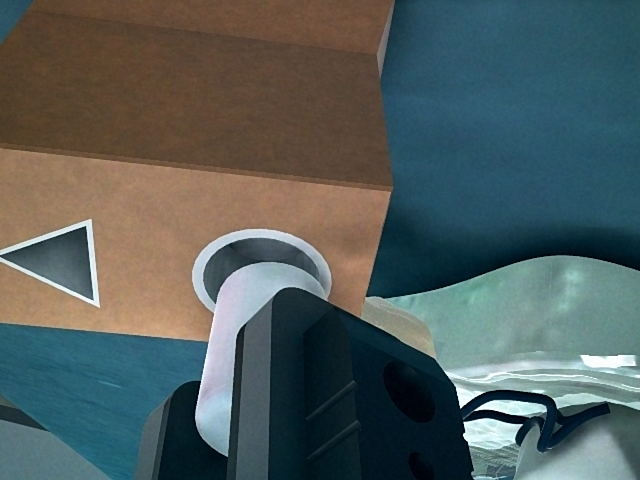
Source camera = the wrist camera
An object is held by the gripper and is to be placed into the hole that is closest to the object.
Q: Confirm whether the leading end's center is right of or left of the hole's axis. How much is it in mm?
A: right, 1.7 mm
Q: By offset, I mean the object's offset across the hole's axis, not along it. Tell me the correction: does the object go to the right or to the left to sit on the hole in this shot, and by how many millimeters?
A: To the left, 1.7 millimeters
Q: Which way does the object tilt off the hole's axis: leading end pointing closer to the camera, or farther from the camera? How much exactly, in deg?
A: 0°
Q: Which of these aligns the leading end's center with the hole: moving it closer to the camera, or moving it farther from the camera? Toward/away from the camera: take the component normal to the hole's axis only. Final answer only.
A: closer
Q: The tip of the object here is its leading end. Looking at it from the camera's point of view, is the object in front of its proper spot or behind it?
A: behind
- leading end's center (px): (273, 298)
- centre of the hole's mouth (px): (262, 282)
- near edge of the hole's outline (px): (265, 237)
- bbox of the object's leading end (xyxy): [218, 257, 328, 335]
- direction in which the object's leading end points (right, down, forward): [0.03, -0.65, 0.76]
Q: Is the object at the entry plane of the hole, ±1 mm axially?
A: yes
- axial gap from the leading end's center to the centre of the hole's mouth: 0.7 mm
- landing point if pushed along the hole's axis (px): (273, 294)
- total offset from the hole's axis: 2.8 mm
